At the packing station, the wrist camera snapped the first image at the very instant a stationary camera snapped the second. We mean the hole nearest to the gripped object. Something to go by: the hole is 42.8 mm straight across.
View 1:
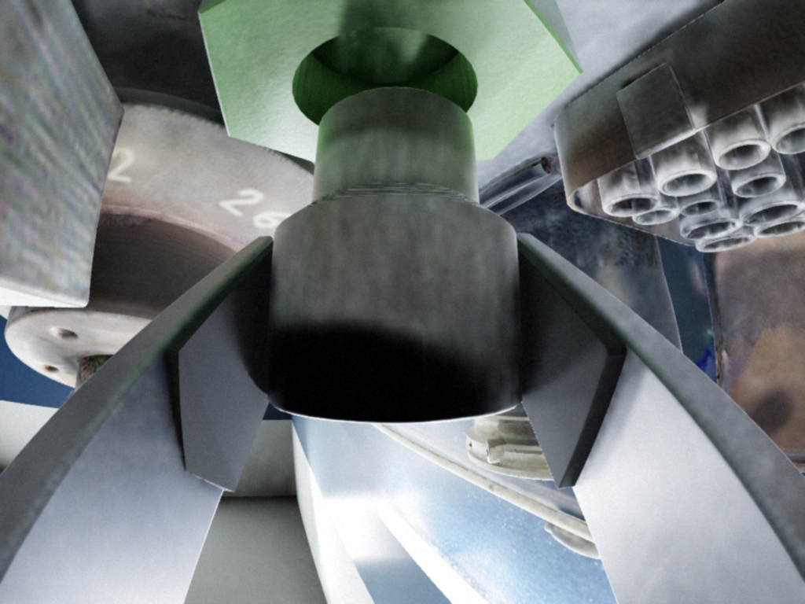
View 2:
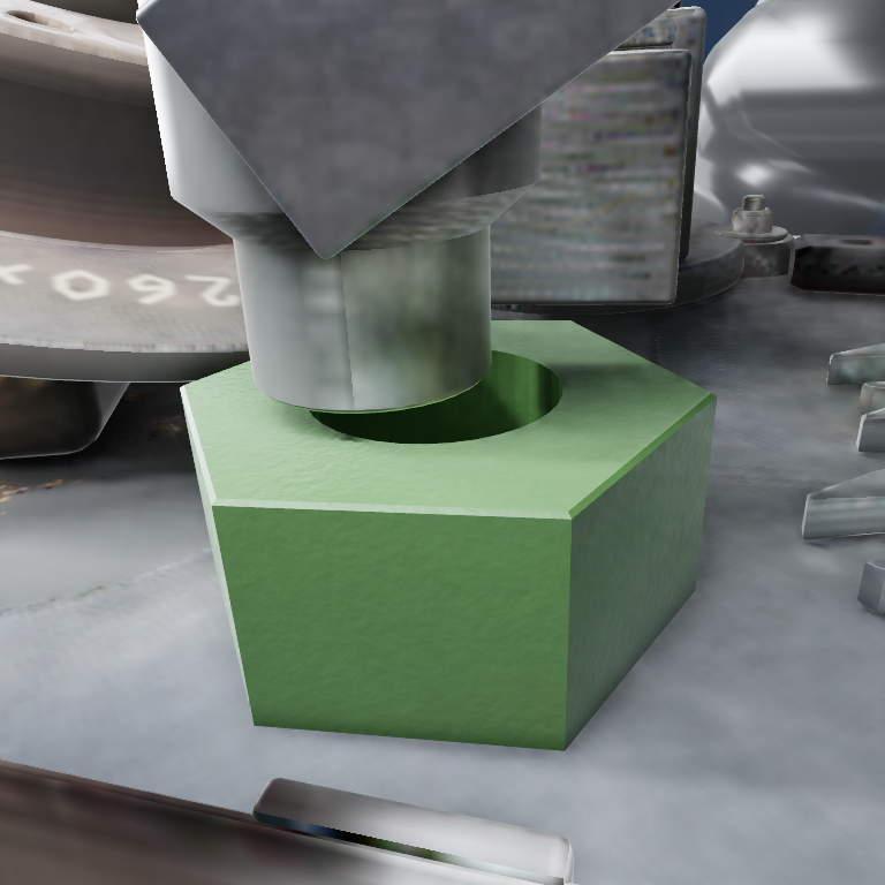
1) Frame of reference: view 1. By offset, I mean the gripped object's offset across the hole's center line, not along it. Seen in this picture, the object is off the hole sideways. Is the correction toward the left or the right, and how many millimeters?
Toward the left, 3 mm
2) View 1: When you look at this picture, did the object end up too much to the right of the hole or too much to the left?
right
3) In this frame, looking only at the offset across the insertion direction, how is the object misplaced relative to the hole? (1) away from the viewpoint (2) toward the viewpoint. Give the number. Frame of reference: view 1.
1
